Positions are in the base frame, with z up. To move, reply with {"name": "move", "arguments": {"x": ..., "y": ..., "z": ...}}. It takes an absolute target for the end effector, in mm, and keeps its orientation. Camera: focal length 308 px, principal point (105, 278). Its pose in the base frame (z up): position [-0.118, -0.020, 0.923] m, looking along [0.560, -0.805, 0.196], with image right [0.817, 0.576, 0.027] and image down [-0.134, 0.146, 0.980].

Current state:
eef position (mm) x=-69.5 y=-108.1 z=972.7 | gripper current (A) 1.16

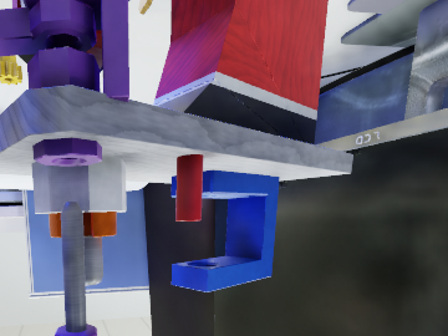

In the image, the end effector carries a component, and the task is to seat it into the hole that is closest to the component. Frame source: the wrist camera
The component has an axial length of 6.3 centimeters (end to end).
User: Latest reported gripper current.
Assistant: 1.16 A
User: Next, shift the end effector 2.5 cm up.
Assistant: {"name": "move", "arguments": {"x": -69.5, "y": -108.1, "z": 997.7}}
